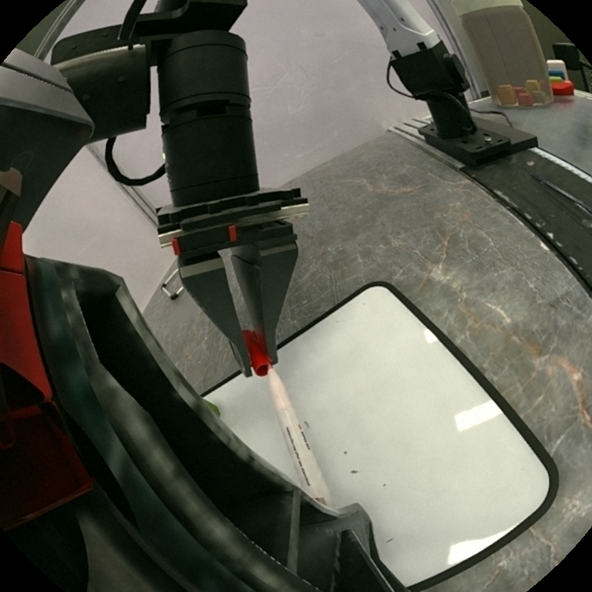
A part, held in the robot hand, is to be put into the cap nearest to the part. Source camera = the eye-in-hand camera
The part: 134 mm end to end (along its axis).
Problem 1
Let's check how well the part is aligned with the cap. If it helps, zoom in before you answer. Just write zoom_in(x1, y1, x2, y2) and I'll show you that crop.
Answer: zoom_in(230, 300, 330, 400)
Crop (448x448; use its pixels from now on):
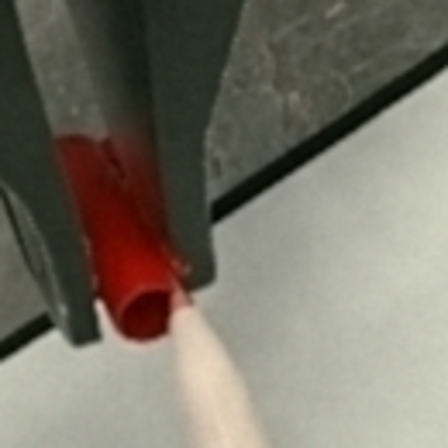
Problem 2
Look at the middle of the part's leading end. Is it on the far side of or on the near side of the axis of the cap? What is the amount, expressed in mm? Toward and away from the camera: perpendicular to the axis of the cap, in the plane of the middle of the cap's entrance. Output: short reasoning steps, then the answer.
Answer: Leading end at (178, 293), cap at (150, 315)
Gap along the axis ≈ 5.3 mm
Pushed straight in, it lands at (164, 268)
Its miss has a component of 35.1 px to the near side
Scale that way ≈ 5.38 px/mm
Offset = 35.1 / 5.38 = 6.5 mm
=> Near side, 6.5 mm
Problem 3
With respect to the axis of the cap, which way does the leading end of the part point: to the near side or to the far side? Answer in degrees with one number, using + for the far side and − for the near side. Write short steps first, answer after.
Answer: If it were straight, the part would be seen about 44° from end-on
It's seen about 50° from end-on
Its back end leans 50 - 44 = 6° to the far side, so its leading end points to the near side
=> -6
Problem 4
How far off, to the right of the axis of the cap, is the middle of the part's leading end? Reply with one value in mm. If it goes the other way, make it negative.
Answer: 4.6
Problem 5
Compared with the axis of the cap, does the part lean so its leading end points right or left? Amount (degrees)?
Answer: Right, 8 deg
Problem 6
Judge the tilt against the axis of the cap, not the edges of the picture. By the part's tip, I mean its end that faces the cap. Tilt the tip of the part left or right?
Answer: Left
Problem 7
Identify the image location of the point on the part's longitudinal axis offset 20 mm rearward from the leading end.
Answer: (220, 416)
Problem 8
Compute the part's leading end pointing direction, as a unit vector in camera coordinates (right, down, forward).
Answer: [-0.31, -0.54, 0.78]
